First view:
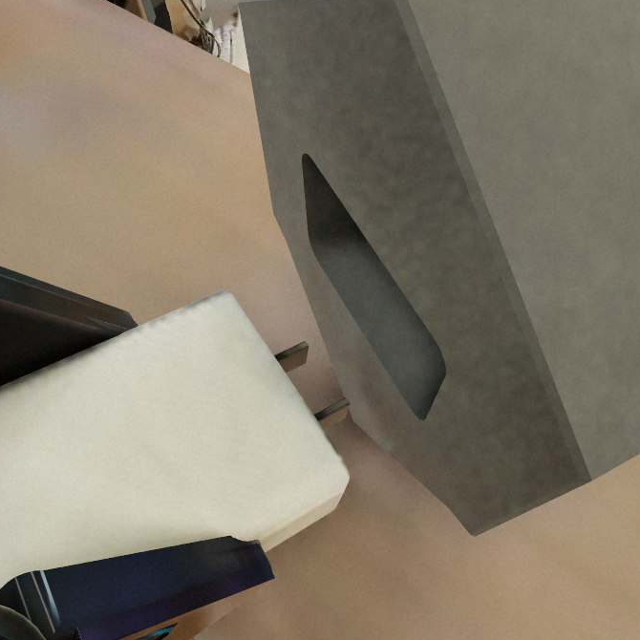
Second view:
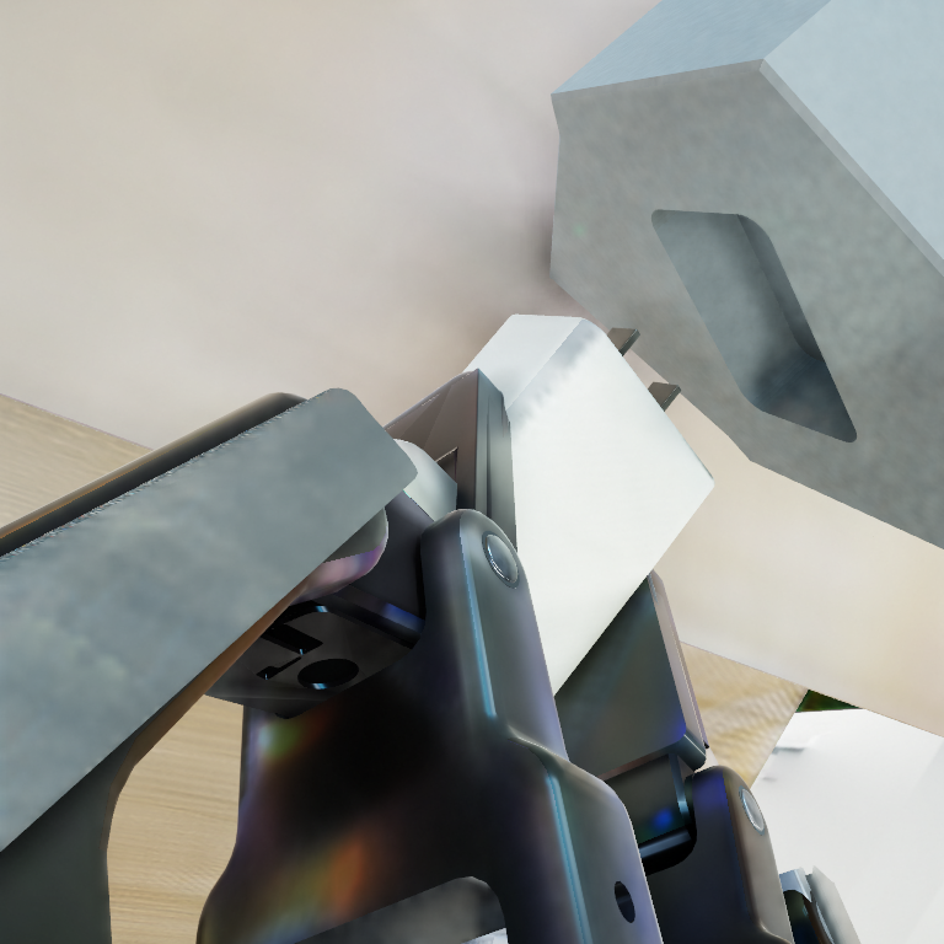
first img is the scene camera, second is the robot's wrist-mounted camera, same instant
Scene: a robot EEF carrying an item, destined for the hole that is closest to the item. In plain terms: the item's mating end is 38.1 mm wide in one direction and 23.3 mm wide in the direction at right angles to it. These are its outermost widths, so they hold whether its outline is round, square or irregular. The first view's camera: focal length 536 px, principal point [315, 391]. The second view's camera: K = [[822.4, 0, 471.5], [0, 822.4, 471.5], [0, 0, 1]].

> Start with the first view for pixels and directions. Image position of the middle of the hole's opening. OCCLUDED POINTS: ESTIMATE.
[364, 292]
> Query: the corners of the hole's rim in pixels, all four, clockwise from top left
[300, 141], [451, 363], [421, 427], [309, 247]
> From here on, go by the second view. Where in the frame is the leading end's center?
[647, 358]
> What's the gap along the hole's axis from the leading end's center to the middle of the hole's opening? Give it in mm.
8.5 mm
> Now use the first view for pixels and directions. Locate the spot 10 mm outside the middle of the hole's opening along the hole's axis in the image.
[304, 320]
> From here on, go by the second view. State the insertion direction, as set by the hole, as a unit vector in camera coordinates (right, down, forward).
[0.75, -0.66, 0.08]
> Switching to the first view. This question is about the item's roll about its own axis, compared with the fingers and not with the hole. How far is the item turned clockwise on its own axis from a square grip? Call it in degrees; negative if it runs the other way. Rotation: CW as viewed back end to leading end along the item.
+1.7
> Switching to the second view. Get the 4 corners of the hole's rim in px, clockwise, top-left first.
[642, 207], [760, 216], [864, 449], [747, 405]
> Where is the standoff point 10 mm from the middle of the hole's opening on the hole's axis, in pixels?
[701, 374]
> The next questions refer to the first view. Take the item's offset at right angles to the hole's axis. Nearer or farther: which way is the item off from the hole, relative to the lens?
Farther
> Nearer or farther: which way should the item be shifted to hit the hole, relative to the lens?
Nearer
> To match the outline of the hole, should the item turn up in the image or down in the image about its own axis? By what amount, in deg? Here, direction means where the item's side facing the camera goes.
0.7° down
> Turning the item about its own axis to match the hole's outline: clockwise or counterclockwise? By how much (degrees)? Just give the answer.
0.7° clockwise
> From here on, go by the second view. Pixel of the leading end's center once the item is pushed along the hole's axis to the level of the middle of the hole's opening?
[686, 323]
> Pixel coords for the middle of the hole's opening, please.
[753, 327]
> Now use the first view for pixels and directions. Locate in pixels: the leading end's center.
[325, 379]
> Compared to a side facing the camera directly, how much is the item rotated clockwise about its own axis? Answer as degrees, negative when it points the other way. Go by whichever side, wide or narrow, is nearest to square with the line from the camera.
-21.3
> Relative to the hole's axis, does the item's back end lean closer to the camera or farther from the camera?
Closer
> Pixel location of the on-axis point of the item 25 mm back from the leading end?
[195, 447]
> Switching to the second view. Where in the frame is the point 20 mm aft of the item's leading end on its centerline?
[571, 453]
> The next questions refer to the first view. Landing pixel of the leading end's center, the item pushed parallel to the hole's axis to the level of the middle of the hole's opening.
[368, 357]
